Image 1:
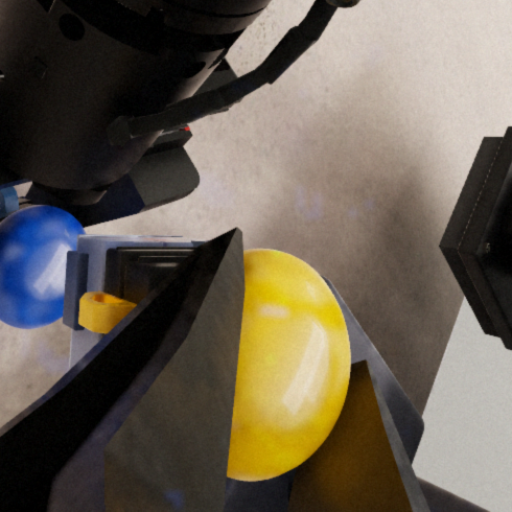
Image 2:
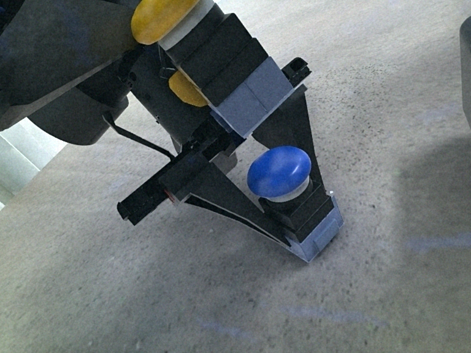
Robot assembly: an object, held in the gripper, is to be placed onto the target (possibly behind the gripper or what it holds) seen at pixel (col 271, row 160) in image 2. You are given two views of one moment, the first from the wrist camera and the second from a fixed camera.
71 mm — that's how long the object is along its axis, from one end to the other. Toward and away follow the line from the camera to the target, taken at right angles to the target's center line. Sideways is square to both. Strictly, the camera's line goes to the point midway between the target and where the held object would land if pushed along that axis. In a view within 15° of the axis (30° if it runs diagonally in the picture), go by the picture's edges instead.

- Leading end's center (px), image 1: [123, 304]
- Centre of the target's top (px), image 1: [50, 271]
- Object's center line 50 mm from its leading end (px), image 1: [224, 343]
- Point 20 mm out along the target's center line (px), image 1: [82, 284]
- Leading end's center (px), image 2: [253, 108]
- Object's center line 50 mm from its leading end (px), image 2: [187, 29]
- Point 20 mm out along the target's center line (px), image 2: [258, 135]
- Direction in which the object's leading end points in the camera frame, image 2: [0.62, 0.61, 0.49]
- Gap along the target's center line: 36.4 mm
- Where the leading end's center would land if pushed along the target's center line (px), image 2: [278, 159]
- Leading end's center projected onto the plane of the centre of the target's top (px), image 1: [58, 278]
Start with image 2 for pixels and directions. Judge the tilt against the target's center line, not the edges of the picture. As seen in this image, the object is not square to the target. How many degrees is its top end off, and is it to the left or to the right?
12 degrees, to the left
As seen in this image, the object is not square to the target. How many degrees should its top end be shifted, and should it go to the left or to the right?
12 degrees, to the right
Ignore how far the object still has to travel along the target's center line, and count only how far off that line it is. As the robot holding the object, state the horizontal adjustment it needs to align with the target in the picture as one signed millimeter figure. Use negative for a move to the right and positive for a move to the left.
+3.8 mm
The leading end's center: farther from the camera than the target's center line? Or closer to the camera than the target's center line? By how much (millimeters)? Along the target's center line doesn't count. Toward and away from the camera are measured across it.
Closer, 1.6 mm
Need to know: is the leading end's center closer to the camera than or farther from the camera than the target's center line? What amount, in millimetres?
Closer, 1.6 mm
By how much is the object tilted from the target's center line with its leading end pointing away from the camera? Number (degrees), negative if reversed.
-2
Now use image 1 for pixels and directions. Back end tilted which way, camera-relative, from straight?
Toward the camera.
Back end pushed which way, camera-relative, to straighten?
Away from the camera.
